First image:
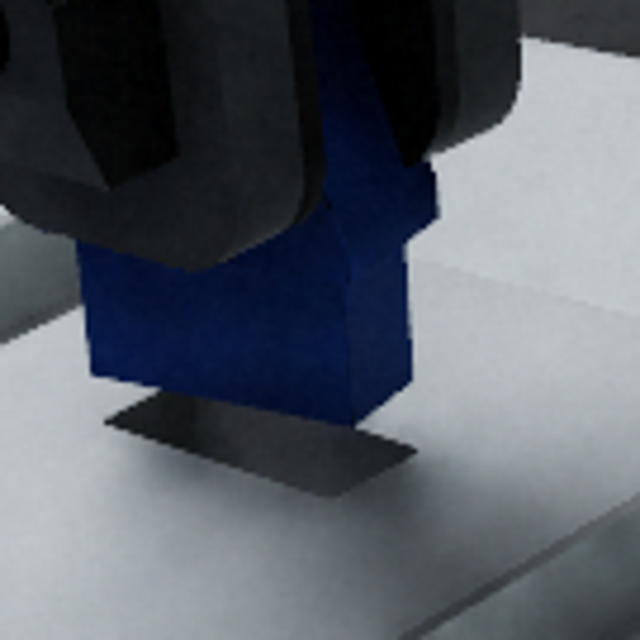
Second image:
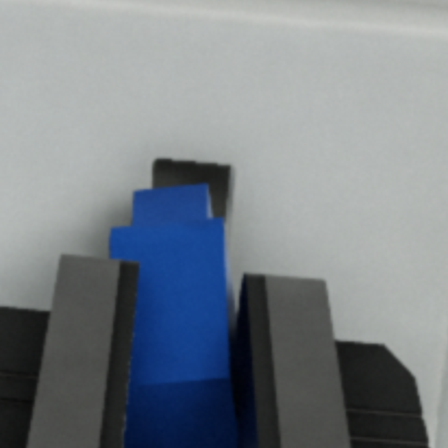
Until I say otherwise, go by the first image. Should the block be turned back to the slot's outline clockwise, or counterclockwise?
clockwise
